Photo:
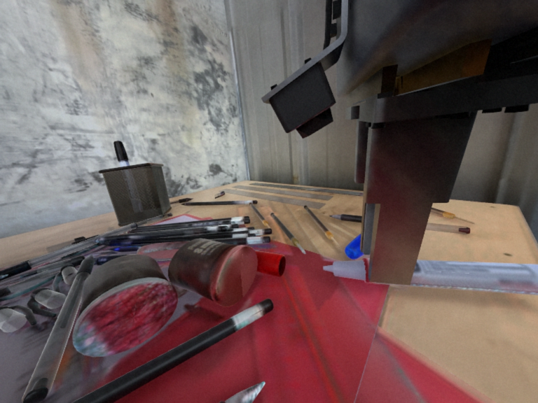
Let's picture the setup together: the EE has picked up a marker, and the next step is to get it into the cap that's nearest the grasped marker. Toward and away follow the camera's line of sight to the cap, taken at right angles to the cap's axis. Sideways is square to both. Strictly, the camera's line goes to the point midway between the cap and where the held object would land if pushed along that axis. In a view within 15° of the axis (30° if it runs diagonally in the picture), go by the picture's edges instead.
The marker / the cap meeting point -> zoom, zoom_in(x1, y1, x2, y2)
zoom_in(240, 210, 380, 350)
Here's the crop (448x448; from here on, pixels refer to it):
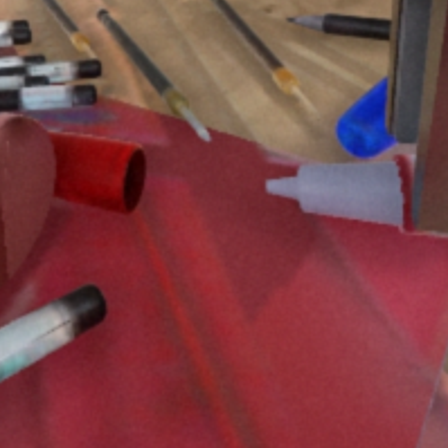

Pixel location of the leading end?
(266,186)

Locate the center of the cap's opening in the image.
(135,179)

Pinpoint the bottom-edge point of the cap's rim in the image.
(129,210)

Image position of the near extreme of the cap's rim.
(124,177)

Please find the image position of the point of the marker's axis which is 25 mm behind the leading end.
(401,194)

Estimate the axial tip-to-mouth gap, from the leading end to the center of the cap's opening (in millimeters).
29.7 mm

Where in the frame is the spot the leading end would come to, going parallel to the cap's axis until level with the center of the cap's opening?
(133,160)

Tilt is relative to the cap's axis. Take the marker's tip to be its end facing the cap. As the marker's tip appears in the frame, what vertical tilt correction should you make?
Tip tilted up

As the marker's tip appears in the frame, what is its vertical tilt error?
Tip tilted down

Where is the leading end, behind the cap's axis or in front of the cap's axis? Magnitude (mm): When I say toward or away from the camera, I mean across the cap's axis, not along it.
In front, 3.3 mm

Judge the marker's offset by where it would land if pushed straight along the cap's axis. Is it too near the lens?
Yes

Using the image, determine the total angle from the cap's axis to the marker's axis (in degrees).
9°
